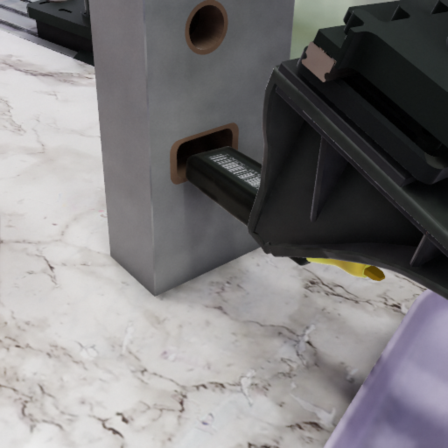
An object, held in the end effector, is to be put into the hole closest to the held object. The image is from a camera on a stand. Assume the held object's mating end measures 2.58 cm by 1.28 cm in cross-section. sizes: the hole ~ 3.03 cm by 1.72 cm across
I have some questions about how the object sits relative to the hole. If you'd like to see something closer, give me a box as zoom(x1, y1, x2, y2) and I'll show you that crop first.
zoom(150, 90, 280, 220)
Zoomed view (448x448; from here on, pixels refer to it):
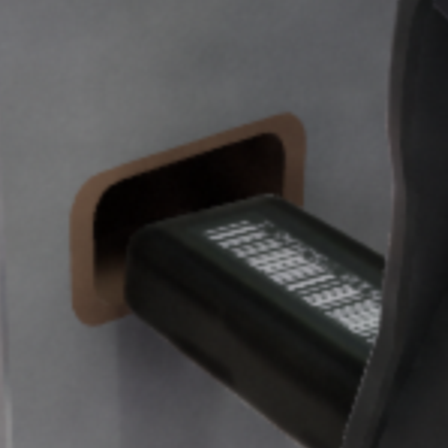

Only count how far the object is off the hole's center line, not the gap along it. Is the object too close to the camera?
No.

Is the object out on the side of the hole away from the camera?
Yes

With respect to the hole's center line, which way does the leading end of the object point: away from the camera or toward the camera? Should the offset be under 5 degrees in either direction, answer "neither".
neither

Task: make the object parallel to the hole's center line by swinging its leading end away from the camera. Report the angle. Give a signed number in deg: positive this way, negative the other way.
-1

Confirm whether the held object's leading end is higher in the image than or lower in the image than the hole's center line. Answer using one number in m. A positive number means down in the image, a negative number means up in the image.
0.003

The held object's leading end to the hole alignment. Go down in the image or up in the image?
up

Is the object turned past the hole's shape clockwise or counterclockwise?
clockwise

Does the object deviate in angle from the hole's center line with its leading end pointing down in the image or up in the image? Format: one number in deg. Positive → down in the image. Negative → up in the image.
-1

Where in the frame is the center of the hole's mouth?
[191, 218]

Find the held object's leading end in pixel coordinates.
[197, 247]

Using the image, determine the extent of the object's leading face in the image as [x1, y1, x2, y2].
[116, 190, 274, 305]

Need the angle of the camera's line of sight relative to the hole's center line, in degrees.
46 degrees

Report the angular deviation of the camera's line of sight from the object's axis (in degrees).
45 degrees

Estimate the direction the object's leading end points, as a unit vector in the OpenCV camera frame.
[-0.61, -0.46, 0.65]

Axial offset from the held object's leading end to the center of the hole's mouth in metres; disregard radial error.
0.002 m

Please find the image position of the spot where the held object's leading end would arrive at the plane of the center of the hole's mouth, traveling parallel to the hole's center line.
[189, 242]

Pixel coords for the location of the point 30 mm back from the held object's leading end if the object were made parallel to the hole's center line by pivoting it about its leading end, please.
[352, 346]
